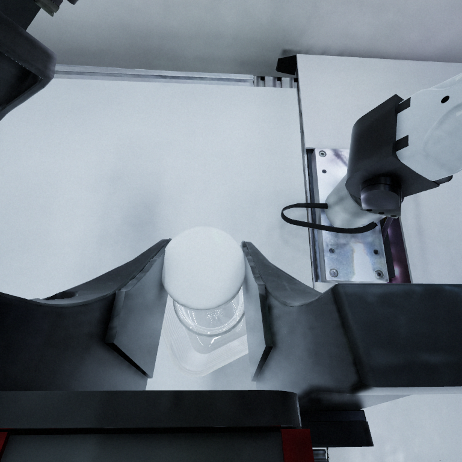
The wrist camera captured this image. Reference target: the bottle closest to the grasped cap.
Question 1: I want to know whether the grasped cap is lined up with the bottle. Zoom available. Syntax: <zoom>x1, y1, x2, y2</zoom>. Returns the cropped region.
<zoom>50, 190, 270, 410</zoom>
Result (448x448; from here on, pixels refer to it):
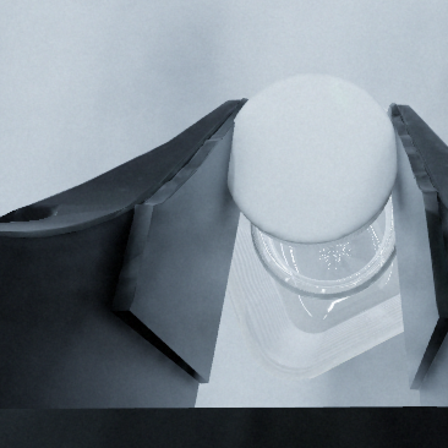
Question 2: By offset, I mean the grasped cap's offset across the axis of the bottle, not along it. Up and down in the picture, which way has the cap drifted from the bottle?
Up
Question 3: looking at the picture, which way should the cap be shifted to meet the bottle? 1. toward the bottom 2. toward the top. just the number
1
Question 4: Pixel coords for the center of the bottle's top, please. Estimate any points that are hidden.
[326, 212]
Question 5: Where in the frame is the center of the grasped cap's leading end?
[314, 164]
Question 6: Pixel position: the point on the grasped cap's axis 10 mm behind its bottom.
[312, 155]
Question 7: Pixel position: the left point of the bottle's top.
[254, 212]
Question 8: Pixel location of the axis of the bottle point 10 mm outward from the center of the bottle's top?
[325, 208]
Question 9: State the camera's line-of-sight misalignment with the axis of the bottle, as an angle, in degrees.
6 deg
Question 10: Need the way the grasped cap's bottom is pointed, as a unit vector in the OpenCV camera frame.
[-0.04, 0.34, 0.94]
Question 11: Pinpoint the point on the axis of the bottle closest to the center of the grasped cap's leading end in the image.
[326, 209]
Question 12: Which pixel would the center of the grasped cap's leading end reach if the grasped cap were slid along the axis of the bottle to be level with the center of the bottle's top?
[315, 169]
